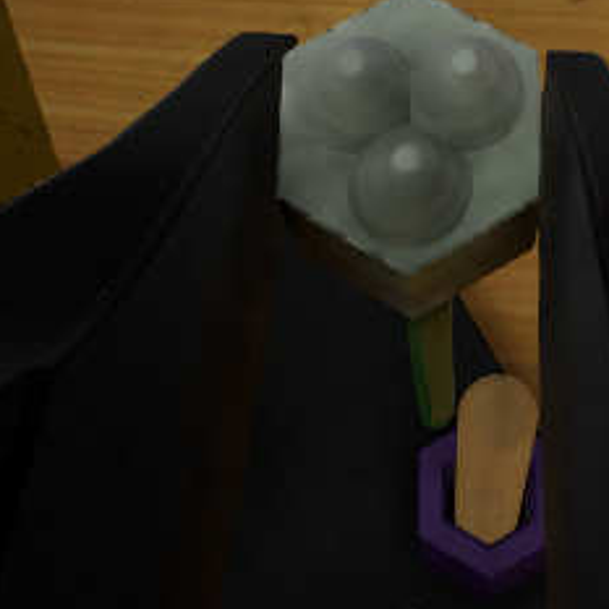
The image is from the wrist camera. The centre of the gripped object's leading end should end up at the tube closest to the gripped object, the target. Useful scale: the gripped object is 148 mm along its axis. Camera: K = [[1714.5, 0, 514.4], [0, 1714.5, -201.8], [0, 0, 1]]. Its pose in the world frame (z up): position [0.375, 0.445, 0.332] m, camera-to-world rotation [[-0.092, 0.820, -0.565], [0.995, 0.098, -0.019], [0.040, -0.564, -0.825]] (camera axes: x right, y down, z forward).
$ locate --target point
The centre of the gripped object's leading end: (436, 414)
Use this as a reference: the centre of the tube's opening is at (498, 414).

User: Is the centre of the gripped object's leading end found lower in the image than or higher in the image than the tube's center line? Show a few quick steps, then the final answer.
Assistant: Bottom at (436, 414), tube at (498, 414)
Gap along the axis ≈ 23.6 mm
Pushed straight in, it lands at (436, 455)
Its miss has a component of 41.1 px toward the bottom of the picture
Scale that way ≈ 6.55 px/mm
Offset = 41.1 / 6.55 = 6.3 mm
Final answer: lower

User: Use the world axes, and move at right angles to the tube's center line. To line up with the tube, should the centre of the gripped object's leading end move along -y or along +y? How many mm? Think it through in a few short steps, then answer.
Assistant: Move right ≈ 9.6 mm, along [-0.09, 1.00, 0.00]
Move toward the bottom of the picture ≈ -6.3 mm, along [1.00, 0.09, 0.00]
y: 9.6 × 1.0 + -6.3 × 0.09 = 9.0 mm
Final answer: +y, 9.0 mm

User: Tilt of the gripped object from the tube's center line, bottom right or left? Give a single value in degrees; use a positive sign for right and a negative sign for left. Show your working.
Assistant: Bottom at (436, 414)
50 mm back along its center line: (431, 351)
If it were straight, that would be at (437, 304)
The difference has a component of 5.4 px left
At about 8.3 px/mm, that's 5.4 / 8.3 = 0.7 mm
Its tail end leans asin(0.7 / 50) = 1° that way, so its bottom points right
Final answer: 1

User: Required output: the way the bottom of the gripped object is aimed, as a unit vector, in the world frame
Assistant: [-0.11, 0.00, -0.99]

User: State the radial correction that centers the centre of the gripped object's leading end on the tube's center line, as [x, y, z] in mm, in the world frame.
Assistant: [-7.1, 9.0, 0.0]

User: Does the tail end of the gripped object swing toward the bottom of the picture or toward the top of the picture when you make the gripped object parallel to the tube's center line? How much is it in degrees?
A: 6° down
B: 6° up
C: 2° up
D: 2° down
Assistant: B

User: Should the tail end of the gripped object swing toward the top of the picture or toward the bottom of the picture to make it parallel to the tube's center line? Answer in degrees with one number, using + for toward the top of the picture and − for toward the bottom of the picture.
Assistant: 6

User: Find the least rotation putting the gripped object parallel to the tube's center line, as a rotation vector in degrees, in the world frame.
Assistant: [0, -7, 0]

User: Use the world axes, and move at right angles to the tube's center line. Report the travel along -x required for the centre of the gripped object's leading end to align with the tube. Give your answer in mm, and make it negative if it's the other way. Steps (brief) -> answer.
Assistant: Move right ≈ 9.6 mm, along [-0.09, 1.00, 0.00]
Move toward the bottom of the picture ≈ -6.3 mm, along [1.00, 0.09, 0.00]
x: 9.6 × -0.09 + -6.3 × 1.0 = -7.2 mm
Final answer: 7.2

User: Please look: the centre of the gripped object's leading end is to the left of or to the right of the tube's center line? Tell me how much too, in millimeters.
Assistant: left, 9.6 mm

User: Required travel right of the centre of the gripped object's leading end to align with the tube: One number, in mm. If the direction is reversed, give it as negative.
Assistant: 9.6
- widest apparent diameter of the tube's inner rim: 69 px
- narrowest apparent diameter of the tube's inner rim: 66 px
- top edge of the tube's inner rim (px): (498, 380)
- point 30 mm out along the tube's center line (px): (504, 358)
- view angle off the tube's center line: 15°
